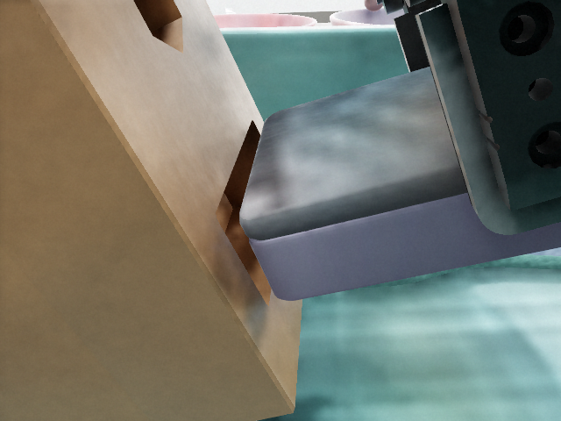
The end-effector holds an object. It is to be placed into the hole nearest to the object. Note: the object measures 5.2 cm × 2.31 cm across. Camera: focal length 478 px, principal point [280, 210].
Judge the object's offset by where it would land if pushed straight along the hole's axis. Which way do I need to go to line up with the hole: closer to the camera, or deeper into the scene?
Deeper into the scene.

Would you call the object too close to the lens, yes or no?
Yes

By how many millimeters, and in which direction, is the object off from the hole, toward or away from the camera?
1.7 mm toward the camera

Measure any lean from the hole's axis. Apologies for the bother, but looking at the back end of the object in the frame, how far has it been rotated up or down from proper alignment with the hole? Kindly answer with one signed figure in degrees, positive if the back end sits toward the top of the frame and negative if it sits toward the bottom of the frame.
-5°

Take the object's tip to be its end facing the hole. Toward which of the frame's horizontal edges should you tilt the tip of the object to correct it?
Toward the bottom edge

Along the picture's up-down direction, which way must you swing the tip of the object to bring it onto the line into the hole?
Downward
